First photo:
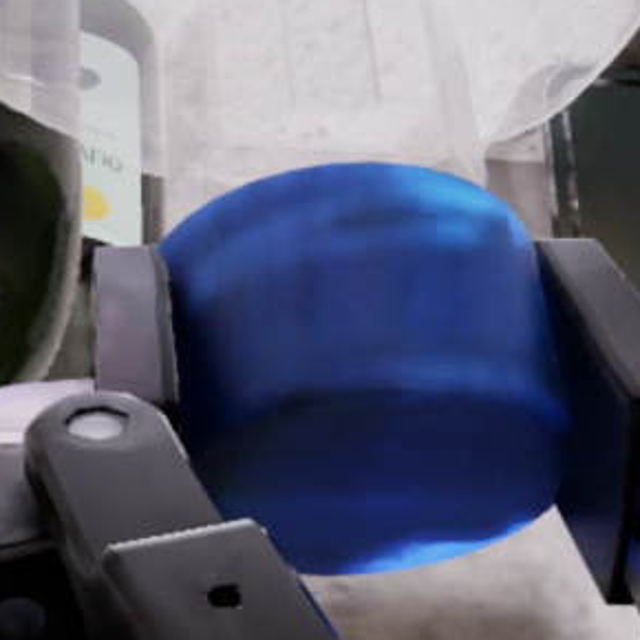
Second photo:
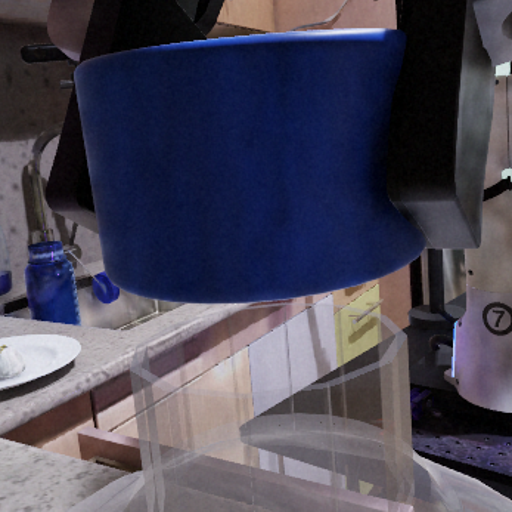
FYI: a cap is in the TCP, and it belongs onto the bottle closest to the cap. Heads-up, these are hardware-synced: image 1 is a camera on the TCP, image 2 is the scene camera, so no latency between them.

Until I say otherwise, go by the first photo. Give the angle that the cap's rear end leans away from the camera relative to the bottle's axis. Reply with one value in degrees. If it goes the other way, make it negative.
3
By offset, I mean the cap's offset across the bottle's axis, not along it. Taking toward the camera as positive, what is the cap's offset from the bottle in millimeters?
2.5 mm
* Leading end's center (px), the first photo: [334, 276]
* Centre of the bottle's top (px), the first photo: [325, 212]
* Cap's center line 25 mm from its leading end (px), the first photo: [359, 483]
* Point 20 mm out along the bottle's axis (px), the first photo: [342, 356]
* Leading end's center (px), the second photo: [267, 254]
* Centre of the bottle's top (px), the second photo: [268, 340]
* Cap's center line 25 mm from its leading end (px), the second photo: [247, 60]
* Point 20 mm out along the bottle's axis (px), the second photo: [255, 190]
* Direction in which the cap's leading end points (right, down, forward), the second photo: [0.09, 0.97, 0.23]
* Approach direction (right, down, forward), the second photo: [0.08, 0.98, 0.18]
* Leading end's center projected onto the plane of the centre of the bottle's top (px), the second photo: [274, 334]
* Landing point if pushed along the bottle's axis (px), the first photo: [325, 198]
